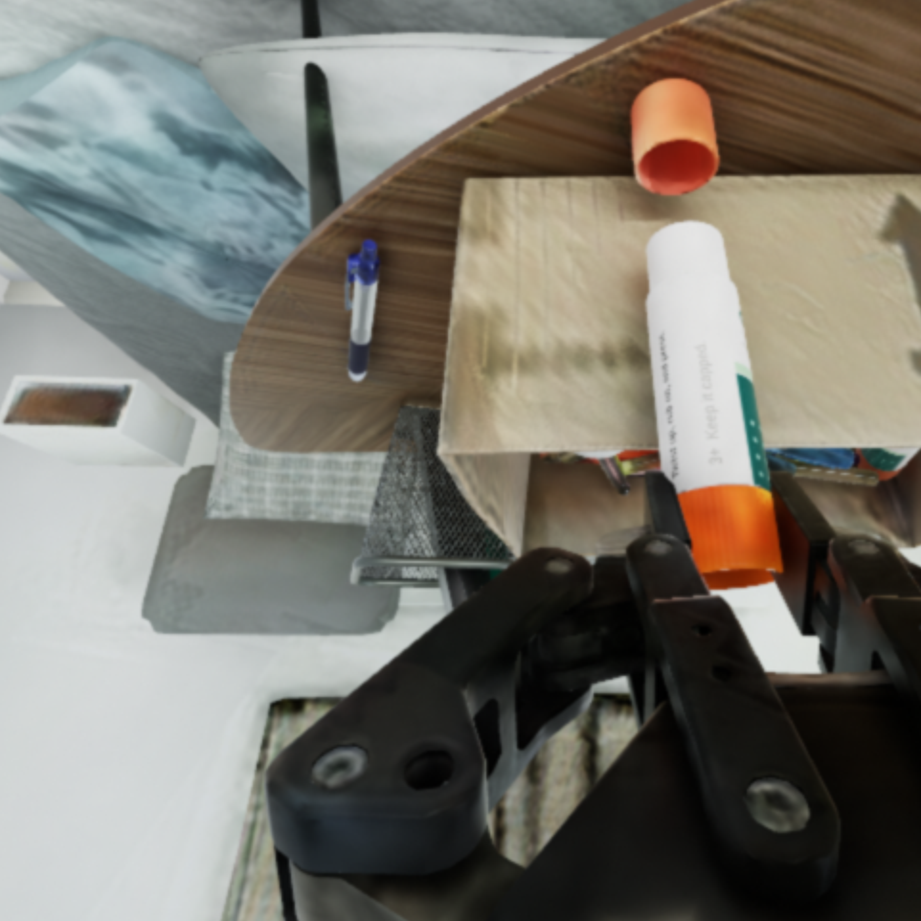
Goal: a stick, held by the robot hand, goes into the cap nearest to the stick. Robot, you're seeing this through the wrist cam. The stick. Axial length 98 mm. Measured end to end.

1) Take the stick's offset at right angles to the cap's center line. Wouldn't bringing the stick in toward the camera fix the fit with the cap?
Yes
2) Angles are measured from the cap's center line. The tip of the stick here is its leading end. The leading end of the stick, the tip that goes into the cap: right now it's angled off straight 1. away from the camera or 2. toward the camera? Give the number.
1
